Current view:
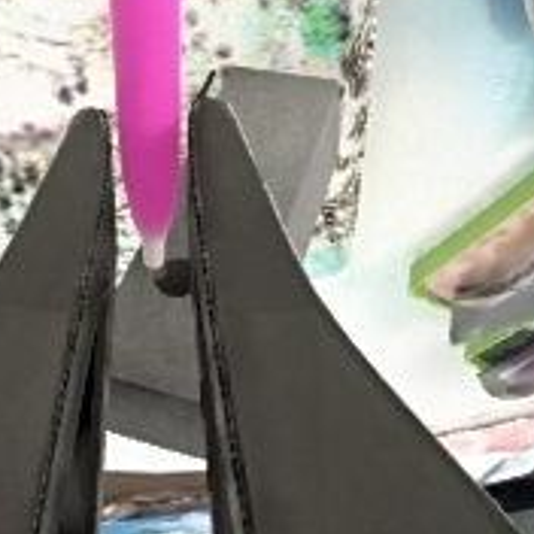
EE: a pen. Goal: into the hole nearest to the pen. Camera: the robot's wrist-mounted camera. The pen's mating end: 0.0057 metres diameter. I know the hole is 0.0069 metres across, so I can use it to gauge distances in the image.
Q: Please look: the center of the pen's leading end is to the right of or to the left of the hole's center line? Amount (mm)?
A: 2.8 mm left
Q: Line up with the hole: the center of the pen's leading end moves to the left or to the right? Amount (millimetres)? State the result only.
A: 2.8 mm right
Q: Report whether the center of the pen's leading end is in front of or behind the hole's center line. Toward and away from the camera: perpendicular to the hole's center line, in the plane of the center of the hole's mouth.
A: behind
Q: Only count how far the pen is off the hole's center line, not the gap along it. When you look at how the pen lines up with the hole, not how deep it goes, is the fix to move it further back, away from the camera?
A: No
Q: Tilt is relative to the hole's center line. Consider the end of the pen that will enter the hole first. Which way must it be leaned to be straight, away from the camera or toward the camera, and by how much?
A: Toward the camera, 6.9°
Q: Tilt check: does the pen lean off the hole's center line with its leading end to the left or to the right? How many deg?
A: 5.4 deg left
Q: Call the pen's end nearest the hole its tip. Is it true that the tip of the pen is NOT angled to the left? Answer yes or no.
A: no
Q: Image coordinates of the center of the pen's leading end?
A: (153,260)
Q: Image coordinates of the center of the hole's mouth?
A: (178,277)
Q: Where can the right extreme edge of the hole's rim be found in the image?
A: (203,272)
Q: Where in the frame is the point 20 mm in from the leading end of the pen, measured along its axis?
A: (150,178)
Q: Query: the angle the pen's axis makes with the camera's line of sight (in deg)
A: 30.9
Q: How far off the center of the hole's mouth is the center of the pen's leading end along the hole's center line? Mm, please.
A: 2.5 mm
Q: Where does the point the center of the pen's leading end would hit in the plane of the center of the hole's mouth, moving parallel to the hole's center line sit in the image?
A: (156,270)
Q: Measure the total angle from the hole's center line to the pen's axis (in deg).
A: 8.7
